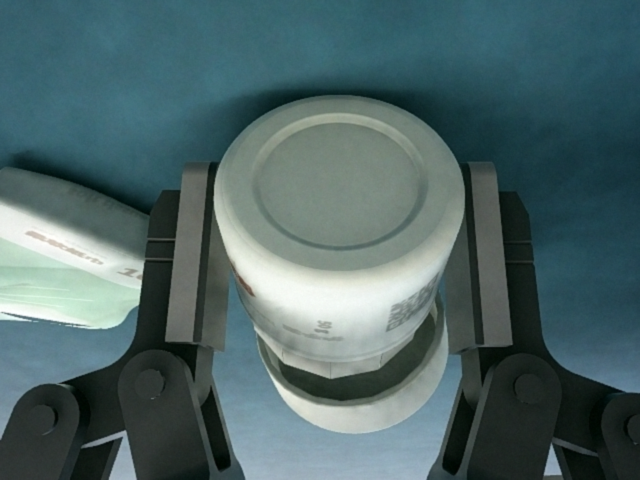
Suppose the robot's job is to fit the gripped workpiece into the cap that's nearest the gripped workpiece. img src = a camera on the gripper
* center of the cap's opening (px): (347, 314)
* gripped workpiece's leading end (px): (335, 293)
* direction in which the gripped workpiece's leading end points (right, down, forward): [0.01, 0.54, 0.84]
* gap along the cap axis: 6.4 mm
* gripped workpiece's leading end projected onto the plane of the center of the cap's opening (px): (339, 305)

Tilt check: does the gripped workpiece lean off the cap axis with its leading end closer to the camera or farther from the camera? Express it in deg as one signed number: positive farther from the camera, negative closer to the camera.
7

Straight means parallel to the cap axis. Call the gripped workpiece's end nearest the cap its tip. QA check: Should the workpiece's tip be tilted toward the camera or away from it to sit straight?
The tip should be tilted 7° toward the camera.

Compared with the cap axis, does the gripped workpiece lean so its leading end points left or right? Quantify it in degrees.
left, 9 degrees

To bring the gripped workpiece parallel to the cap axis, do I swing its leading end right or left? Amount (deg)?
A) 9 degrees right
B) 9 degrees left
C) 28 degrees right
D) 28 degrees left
A

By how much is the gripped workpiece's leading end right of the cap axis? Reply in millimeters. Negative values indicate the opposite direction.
-1.2

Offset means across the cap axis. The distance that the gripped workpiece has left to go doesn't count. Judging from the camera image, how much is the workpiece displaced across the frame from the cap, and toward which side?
1.2 mm toward the left

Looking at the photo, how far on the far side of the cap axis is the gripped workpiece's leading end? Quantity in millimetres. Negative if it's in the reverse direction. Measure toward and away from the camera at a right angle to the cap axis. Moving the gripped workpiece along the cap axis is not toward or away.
3.6

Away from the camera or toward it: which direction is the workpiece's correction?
Toward the camera.
